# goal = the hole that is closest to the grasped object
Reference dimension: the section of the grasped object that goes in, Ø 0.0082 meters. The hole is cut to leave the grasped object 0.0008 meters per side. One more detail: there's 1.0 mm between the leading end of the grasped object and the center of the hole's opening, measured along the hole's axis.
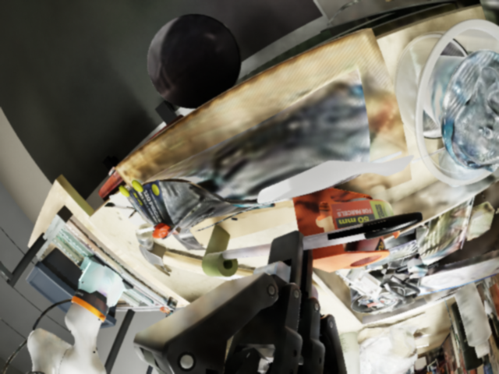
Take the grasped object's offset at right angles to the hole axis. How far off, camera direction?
2 mm too close to the camera.
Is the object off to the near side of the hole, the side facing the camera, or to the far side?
near
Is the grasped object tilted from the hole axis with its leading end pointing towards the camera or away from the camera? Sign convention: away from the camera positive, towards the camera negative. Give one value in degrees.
-1
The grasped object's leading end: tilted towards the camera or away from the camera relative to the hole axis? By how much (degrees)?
towards, 1°
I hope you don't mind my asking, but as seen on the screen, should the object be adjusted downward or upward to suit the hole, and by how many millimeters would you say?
Downward, 8 mm
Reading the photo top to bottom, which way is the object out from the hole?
Toward the top
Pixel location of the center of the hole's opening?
[227, 264]
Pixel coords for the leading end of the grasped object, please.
[225, 254]
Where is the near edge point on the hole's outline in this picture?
[223, 264]
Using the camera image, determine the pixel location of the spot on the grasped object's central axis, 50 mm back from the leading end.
[268, 249]
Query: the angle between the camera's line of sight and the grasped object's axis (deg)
36°
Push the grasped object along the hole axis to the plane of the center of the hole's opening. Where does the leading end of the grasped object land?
[225, 254]
